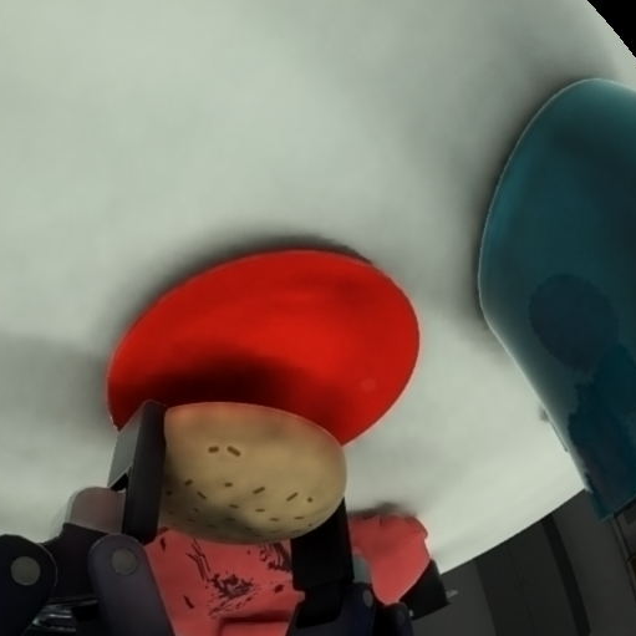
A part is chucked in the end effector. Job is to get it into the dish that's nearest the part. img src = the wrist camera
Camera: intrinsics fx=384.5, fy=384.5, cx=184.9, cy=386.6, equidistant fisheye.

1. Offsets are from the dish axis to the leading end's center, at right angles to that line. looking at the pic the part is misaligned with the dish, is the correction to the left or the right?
to the right

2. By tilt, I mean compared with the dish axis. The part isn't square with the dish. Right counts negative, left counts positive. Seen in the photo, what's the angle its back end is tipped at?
14°

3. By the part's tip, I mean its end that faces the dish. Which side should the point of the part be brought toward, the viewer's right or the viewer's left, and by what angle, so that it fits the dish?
The viewer's left, 14°

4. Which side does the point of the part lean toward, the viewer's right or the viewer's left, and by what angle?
The viewer's right, 14°

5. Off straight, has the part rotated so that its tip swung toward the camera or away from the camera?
Toward the camera

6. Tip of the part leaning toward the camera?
Yes

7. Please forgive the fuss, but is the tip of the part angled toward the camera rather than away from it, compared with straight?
Yes

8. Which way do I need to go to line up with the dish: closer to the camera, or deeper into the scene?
Closer to the camera.

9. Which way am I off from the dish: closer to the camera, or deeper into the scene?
Deeper into the scene.

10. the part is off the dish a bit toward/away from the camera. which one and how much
away, 9.6 mm
